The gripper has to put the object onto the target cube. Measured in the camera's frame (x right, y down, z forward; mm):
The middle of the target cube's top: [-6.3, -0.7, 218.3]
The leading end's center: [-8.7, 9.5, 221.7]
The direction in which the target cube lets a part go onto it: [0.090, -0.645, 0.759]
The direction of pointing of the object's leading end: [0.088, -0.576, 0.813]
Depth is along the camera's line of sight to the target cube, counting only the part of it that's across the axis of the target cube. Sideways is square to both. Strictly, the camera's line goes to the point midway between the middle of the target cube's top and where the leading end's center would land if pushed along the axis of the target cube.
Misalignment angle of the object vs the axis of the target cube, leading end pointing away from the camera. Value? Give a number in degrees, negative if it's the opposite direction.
5.0

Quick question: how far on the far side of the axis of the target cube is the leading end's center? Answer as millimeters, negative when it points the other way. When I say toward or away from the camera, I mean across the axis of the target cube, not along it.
10

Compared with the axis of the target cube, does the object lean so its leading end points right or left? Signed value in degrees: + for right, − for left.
0.7
